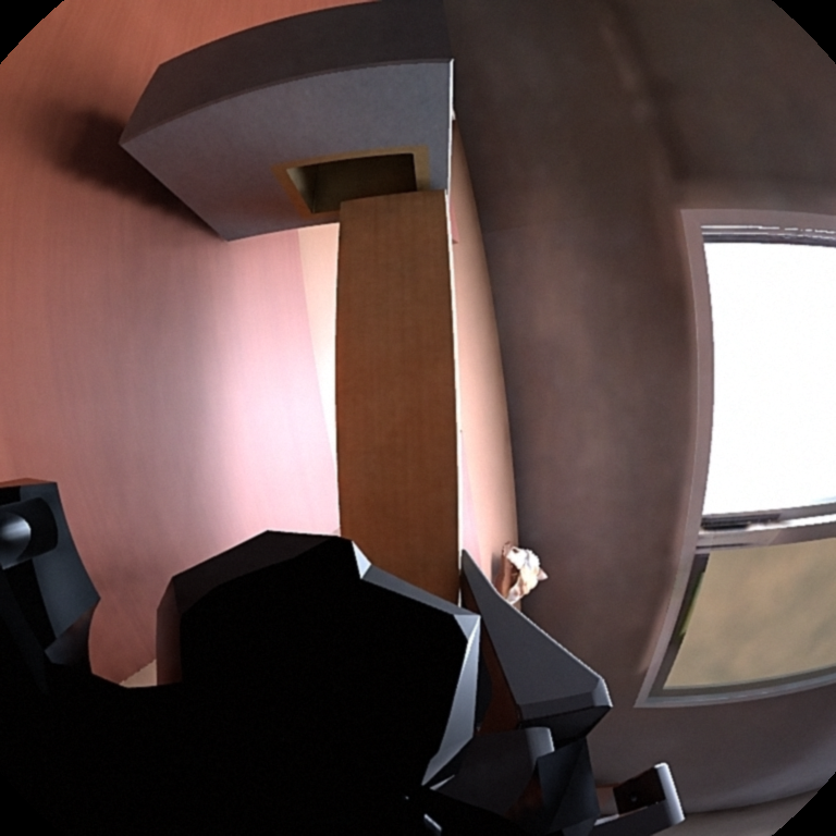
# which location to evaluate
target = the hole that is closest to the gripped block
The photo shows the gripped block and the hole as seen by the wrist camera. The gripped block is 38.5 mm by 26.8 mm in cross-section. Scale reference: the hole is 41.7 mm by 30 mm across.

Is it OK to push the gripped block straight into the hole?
No. Turn the gripped block 5° clockwise, as seen from its tail end. Shift the gripped block 15.7 mm left and 16.3 mm toward the camera. Then guide it straight in.
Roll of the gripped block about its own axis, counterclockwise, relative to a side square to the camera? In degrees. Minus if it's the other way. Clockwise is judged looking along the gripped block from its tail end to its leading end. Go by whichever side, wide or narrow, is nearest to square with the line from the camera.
10
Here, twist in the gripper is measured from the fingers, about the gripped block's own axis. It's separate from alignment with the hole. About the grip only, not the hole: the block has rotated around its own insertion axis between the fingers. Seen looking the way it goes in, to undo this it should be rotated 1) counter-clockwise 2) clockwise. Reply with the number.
2
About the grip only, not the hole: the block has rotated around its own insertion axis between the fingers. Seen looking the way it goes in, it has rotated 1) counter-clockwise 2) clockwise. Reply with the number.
1
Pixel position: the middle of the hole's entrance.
[356, 185]
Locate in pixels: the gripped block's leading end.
[398, 212]
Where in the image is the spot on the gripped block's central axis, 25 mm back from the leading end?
[399, 268]
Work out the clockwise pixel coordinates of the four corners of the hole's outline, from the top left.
[285, 169], [413, 152], [418, 203], [312, 214]
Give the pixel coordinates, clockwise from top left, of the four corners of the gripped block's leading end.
[340, 201], [445, 188], [450, 225], [359, 234]
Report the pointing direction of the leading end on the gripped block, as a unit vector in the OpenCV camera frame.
[-0.03, -1.00, 0.03]
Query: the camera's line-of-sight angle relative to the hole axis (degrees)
52
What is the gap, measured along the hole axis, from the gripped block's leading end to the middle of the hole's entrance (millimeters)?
1.3
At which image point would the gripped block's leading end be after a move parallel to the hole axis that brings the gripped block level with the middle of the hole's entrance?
[398, 209]
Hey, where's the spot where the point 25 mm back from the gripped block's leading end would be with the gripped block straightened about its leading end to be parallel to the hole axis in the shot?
[398, 268]
